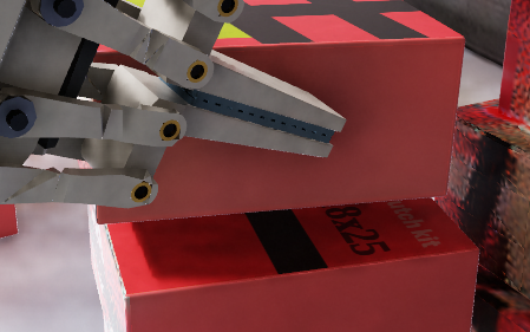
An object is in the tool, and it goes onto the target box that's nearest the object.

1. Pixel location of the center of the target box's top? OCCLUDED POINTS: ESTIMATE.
(262, 192)
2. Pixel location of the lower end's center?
(235, 146)
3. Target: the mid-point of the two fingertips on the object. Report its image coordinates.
(310, 122)
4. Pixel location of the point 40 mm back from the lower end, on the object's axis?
(239, 42)
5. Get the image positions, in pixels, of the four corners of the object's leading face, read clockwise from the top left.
(59, 105), (333, 90), (448, 197), (96, 226)
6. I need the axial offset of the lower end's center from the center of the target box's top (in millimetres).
12.3 mm
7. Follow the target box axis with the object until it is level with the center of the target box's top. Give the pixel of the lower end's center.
(236, 176)
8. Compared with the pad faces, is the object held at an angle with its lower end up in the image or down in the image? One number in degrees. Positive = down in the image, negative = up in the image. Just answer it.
+66
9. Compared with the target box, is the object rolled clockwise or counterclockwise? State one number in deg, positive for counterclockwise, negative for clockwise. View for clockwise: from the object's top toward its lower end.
+1
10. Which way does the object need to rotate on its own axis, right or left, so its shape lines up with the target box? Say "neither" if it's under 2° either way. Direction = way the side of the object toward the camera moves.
neither
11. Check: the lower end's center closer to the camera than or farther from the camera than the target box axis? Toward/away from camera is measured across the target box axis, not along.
Farther
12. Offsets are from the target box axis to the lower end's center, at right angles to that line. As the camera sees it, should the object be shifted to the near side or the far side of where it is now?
the near side
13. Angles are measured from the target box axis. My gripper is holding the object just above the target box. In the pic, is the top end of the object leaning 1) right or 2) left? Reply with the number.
1
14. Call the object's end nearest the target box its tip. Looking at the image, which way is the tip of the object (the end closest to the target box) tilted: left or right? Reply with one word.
left
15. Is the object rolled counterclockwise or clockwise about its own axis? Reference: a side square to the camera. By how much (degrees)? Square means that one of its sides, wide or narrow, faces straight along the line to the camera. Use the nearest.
Counterclockwise, 15°
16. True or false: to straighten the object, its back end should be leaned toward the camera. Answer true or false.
true
